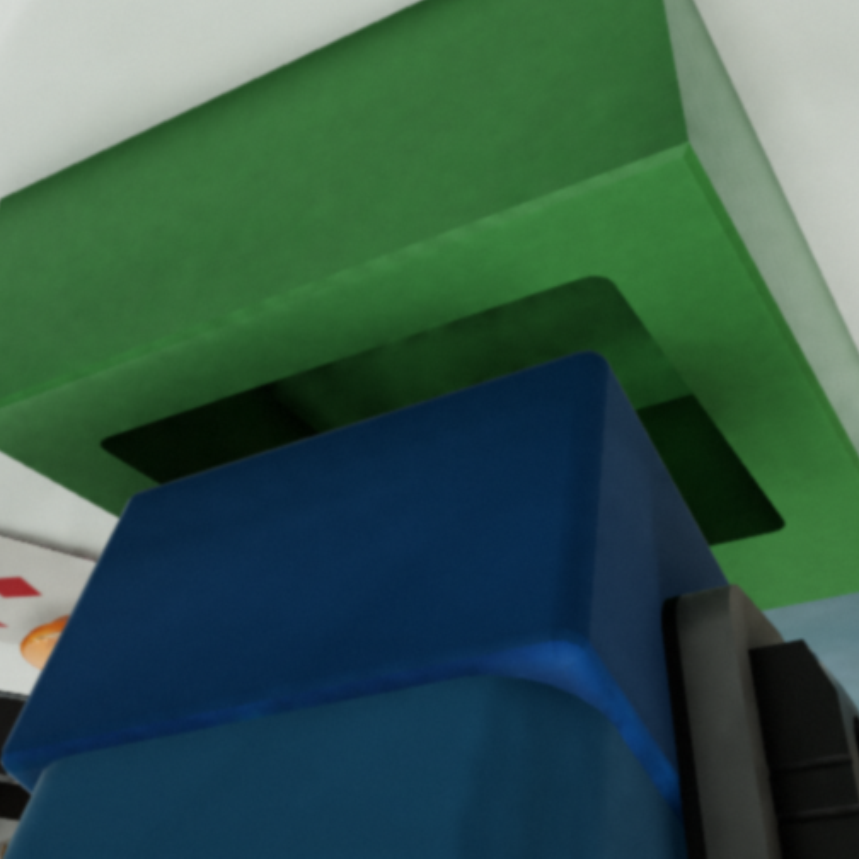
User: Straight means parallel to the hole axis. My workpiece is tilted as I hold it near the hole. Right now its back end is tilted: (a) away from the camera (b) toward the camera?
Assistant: b
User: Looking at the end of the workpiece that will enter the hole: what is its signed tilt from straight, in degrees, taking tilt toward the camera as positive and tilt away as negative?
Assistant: -18°
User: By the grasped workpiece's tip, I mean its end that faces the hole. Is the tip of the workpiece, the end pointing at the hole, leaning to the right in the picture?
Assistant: Yes
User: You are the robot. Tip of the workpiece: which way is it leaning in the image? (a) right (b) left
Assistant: a
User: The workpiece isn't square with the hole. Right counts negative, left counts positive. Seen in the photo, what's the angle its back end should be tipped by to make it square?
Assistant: -9°
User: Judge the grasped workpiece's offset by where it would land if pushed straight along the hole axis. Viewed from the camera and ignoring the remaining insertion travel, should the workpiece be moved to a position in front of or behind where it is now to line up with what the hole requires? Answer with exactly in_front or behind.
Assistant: in_front
